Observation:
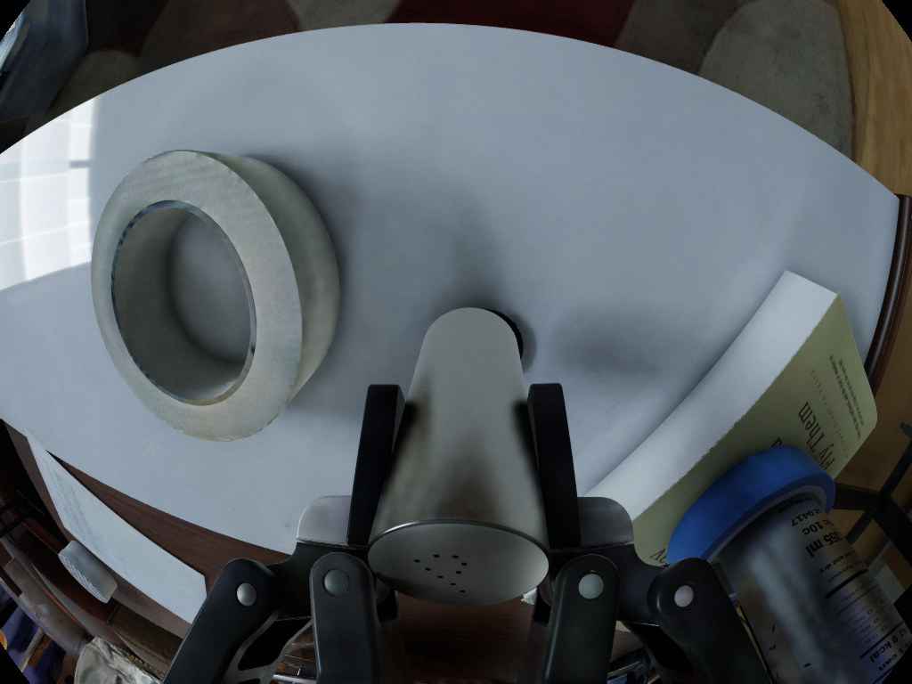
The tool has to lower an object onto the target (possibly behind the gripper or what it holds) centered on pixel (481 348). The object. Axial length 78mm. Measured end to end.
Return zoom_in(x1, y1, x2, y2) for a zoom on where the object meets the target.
zoom_in(260, 174, 770, 684)
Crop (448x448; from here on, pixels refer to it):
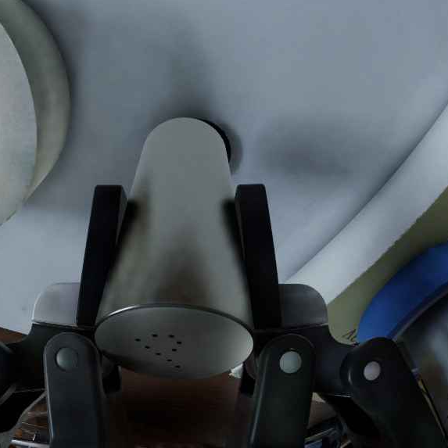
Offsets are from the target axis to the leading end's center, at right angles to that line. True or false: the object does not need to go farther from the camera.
False
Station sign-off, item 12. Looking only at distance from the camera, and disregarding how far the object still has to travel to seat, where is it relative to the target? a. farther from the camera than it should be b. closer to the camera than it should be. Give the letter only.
b
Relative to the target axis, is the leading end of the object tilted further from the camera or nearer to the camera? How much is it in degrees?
nearer, 6.6 deg
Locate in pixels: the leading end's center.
(184, 156)
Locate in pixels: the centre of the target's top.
(194, 153)
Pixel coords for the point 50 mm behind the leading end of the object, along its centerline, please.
(179, 252)
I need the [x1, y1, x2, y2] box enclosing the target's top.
[158, 118, 230, 186]
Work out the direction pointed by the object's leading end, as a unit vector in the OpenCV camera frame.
[0.06, -0.46, 0.89]
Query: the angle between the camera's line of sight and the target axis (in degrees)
21.8 deg
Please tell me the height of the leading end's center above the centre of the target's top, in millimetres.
22.5 mm
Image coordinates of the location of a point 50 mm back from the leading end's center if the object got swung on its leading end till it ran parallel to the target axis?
(181, 235)
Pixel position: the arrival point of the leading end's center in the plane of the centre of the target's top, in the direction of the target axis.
(185, 137)
